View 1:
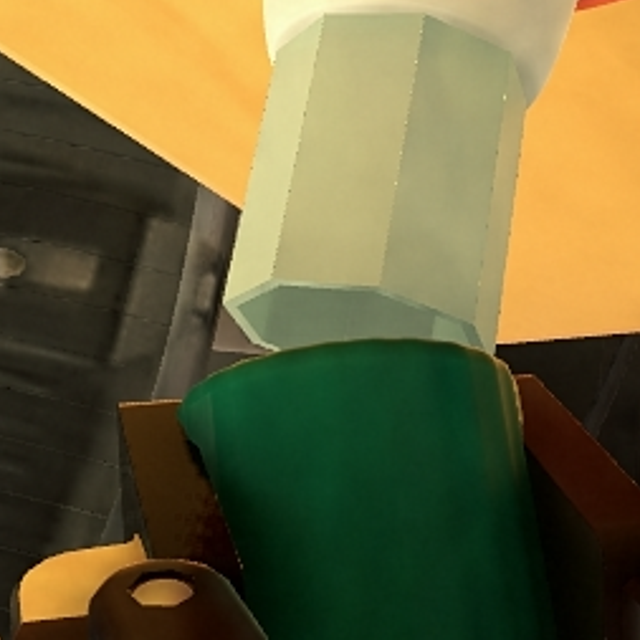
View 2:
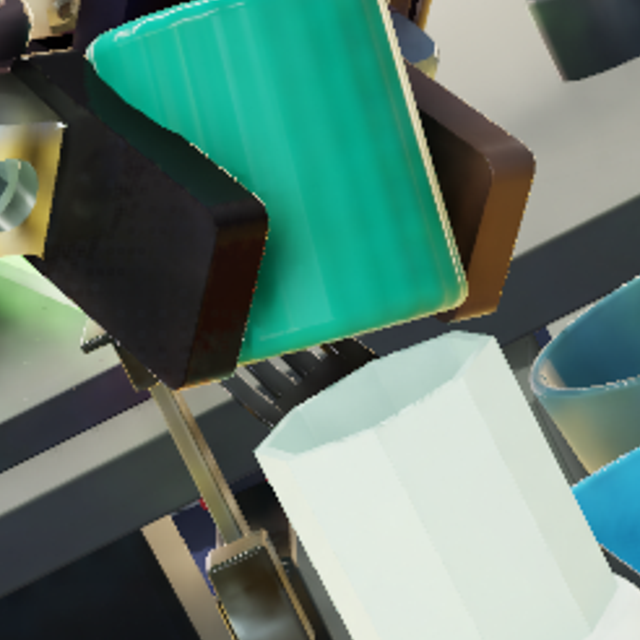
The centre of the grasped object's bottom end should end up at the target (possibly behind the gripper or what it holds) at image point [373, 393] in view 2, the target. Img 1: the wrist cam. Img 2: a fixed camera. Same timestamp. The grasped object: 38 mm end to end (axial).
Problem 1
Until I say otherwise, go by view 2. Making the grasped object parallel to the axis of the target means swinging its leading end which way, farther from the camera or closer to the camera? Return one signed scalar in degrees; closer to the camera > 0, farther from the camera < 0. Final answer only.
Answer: -11.4
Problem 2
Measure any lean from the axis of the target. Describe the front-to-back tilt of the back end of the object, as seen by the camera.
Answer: Leaning away from the camera
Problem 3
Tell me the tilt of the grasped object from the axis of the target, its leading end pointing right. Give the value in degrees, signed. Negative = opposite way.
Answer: -12.3
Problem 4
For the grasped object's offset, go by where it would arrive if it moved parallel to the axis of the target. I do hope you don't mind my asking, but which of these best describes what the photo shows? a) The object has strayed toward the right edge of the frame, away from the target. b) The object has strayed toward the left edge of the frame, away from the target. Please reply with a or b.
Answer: b
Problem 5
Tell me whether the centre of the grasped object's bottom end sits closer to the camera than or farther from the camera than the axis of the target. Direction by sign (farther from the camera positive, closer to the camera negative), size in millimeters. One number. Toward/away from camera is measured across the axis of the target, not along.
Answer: 2.1
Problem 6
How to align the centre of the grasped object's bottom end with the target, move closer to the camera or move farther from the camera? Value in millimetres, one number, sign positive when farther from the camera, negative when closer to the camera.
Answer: -2.1
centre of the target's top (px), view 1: [355, 334]
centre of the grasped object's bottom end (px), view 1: [342, 388]
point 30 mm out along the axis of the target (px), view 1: [308, 619]
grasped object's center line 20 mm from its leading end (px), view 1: [369, 588]
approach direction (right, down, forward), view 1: [0.23, -0.86, 0.45]
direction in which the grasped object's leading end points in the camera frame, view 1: [-0.06, -0.88, 0.48]
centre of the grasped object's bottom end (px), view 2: [319, 343]
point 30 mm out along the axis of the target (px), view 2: [249, 152]
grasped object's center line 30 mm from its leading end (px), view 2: [248, 79]
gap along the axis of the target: 7.3 mm
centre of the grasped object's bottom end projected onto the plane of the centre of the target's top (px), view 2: [349, 401]
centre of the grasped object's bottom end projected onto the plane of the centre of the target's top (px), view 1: [353, 323]
